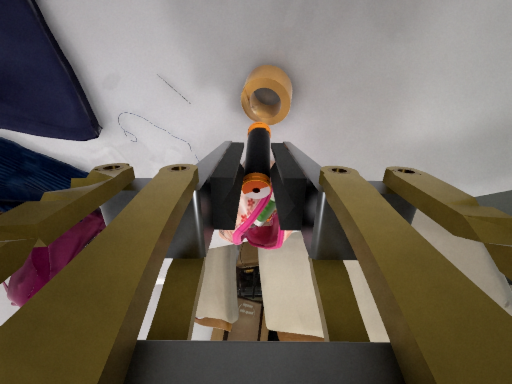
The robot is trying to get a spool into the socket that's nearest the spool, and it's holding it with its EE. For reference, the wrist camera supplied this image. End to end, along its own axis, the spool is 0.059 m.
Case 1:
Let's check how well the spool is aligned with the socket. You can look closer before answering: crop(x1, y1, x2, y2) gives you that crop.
crop(170, 80, 330, 240)
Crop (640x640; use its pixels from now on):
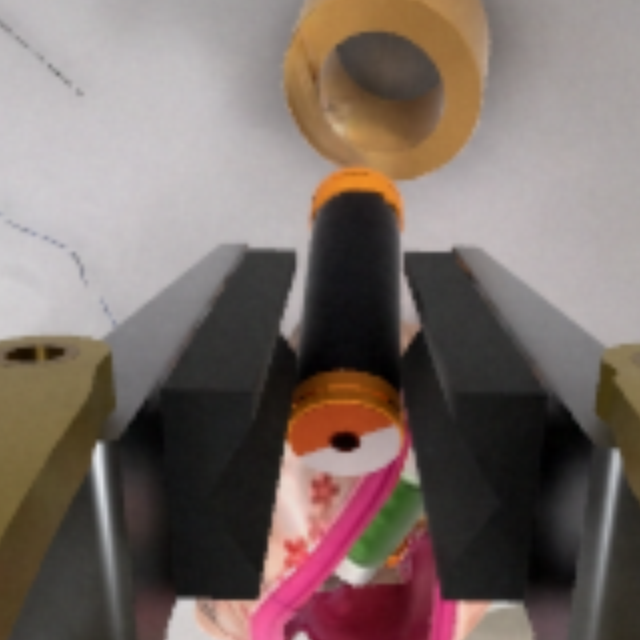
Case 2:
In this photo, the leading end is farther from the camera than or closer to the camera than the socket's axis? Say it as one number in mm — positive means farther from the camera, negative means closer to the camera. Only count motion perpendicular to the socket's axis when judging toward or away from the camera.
0
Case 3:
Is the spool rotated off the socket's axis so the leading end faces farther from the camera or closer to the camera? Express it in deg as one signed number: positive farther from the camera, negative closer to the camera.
6
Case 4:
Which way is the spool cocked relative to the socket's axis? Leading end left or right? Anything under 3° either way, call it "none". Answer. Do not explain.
Left
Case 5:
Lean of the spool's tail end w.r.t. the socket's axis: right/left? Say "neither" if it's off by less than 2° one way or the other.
Right
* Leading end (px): [357, 206]
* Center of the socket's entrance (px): [381, 95]
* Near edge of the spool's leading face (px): [366, 166]
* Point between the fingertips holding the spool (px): [349, 316]
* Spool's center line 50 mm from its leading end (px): [347, 399]
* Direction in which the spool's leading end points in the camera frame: [0.04, -0.78, 0.63]
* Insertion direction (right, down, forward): [0.17, -0.82, 0.55]
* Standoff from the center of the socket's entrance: 36 mm
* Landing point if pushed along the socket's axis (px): [384, 96]
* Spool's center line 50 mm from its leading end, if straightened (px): [306, 413]
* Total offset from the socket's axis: 1 mm
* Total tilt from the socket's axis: 9°
